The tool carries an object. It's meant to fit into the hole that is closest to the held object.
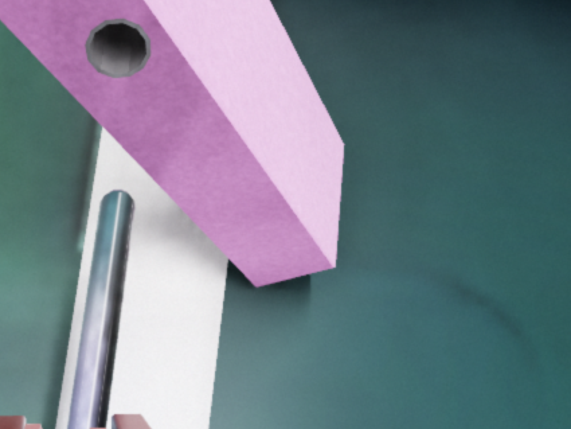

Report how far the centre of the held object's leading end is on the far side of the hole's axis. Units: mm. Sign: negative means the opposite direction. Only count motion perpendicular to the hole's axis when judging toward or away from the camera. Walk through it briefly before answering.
Leading end at x=118, y=198, hole at x=118, y=49
Gap along the axis ≈ 23.4 mm
Pushed straight in, it lands at x=135, y=70
Its miss has a component of 19.2 px further from the camera
Scale that way ≈ 5.4 px/mm
Offset = 19.2 / 5.4 = 3.6 mm
So: 3.6
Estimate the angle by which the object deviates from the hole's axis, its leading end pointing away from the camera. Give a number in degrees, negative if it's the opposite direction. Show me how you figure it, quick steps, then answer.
If it were straight, the object would be seen about 55° from end-on
It's seen about 50° from end-on
Its tail end leans 55 - 50 = 5° nearer to the camera, so its leading end points further from the camera
So: 5
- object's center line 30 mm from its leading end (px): x=95, y=369
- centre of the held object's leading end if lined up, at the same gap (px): x=100, y=181
